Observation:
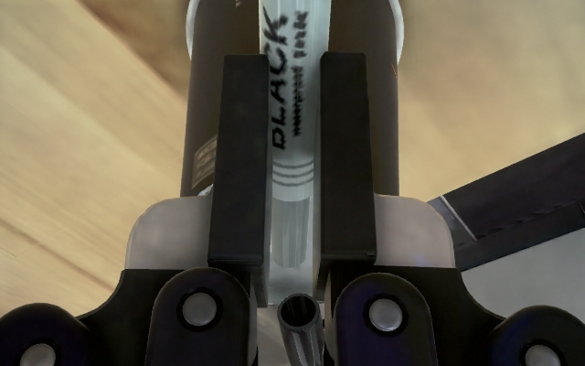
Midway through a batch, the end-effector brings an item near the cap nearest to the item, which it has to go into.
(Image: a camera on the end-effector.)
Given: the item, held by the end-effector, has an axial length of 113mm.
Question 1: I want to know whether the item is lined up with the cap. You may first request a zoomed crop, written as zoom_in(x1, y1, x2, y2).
zoom_in(160, 86, 440, 366)
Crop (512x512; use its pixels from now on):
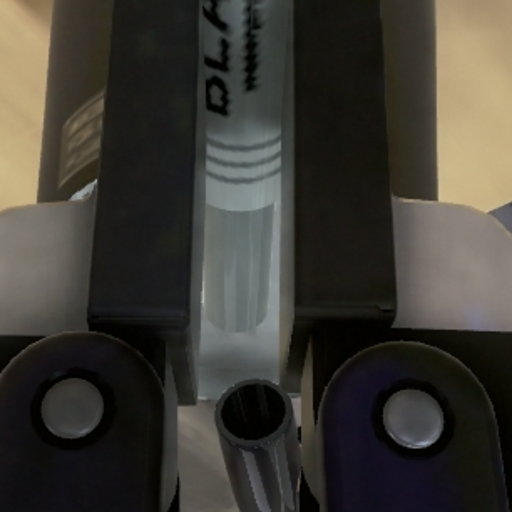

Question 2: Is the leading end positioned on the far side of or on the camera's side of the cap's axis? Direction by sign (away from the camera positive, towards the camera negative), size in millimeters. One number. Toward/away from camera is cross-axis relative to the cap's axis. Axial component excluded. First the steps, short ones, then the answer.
Leading end at [235, 305], cap at [253, 411]
Gap along the axis ≈ 30.6 mm
Pushed straight in, it lands at [261, 426]
Its miss has a component of 16.8 px towards the camera
Scale that way ≈ 5.45 px/mm
Offset = 16.8 / 5.45 = 3.1 mm
=> -3.1

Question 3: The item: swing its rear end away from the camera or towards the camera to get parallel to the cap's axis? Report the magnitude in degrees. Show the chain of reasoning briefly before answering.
If it were straight, the item would be seen about 39° from end-on
It's seen about 35° from end-on
Its rear end leans 39 - 35 = 4° towards the camera, so its leading end points away from the camera
=> away, 4 deg

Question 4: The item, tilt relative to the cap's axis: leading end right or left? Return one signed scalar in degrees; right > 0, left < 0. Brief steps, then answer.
Leading end at [235, 305]
30 mm back along its center line: [239, 152]
If it were straight, that would be at [201, 142]
The difference has a component of 34.8 px right
At about 8.72 px/mm, that's 34.8 / 8.72 = 4.0 mm
Its rear end leans asin(4.0 / 30) = 8° that way, so its leading end points left
=> -8
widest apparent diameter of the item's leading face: 66 px
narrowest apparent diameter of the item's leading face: 54 px
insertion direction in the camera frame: [0.13, 0.71, 0.69]
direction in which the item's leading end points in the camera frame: [-0.02, 0.68, 0.74]
